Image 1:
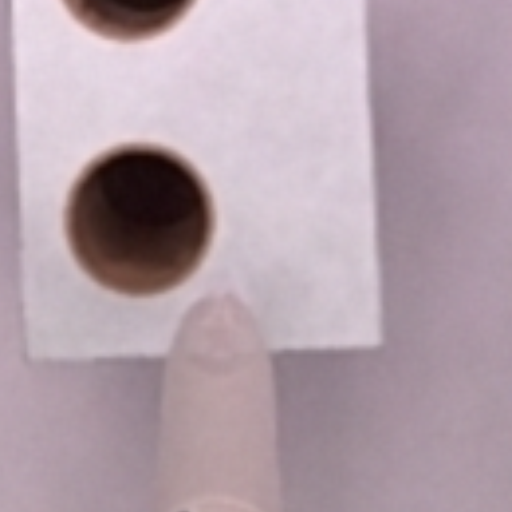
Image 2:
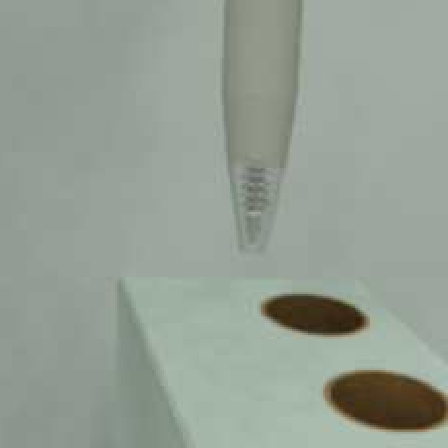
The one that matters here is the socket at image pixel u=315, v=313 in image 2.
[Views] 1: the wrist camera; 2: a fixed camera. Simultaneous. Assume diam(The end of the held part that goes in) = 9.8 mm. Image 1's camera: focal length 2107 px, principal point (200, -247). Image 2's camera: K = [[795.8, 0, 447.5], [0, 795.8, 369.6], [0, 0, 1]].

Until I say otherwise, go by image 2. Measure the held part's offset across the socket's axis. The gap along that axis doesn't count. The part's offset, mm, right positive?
-9.7 mm

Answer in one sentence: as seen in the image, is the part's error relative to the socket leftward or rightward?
Its error is leftward.

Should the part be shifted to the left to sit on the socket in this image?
No

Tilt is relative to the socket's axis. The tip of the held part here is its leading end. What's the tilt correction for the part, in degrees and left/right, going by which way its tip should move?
3.3° left

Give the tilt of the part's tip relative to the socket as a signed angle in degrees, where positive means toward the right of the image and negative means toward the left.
+3.3°

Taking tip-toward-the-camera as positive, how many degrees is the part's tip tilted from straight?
9.4 degrees

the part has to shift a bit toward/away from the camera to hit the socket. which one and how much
toward, 2.9 mm
